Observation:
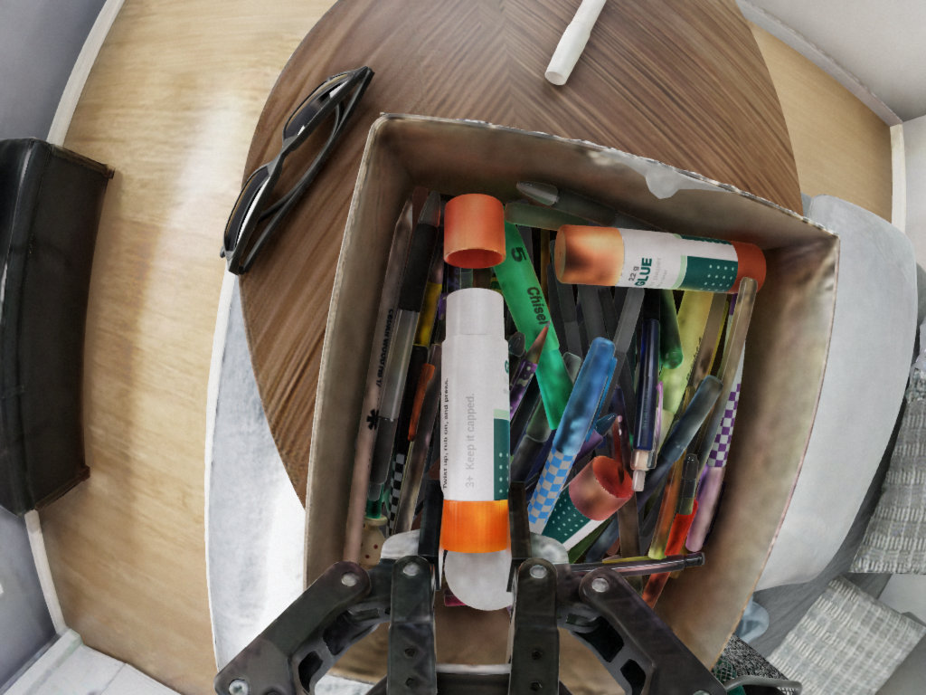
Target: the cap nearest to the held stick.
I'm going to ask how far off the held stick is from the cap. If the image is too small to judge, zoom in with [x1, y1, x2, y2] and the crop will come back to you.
[330, 240, 700, 610]
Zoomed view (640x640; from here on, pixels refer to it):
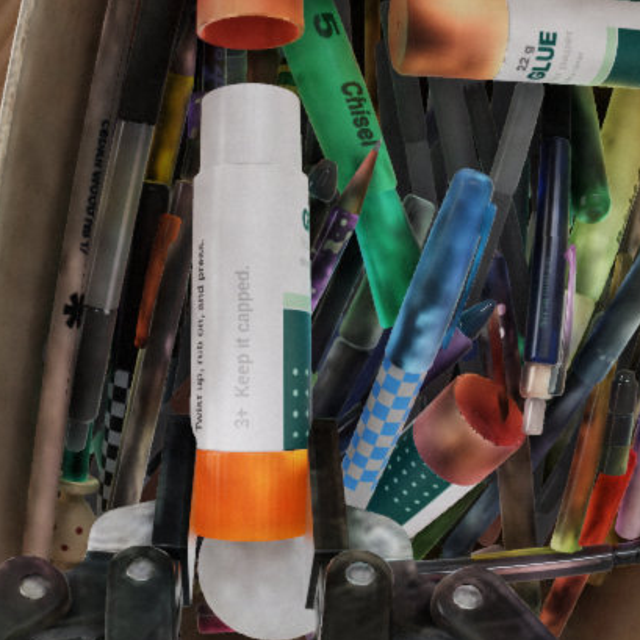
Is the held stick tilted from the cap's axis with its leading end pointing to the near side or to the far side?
Far side
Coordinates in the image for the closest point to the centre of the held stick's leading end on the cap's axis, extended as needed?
[251, 103]
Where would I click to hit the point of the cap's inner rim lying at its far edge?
[250, 48]
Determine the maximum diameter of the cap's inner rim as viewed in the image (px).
97
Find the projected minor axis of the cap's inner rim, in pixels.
33
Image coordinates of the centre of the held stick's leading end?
[250, 103]
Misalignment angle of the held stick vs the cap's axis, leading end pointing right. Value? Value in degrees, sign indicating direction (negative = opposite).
0.4
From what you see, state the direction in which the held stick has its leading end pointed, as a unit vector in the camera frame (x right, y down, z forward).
[0.00, -0.96, 0.28]
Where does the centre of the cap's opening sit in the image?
[250, 33]
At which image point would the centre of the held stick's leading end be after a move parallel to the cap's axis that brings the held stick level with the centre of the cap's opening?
[249, 32]
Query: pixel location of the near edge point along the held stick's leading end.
[250, 83]
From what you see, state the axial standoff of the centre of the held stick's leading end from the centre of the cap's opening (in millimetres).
17.9
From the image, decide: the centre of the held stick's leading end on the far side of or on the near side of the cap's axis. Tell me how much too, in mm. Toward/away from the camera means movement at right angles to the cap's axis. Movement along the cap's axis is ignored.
0.2 mm to the near side
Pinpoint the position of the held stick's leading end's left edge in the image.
[201, 103]
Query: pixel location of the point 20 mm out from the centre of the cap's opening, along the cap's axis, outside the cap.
[251, 112]
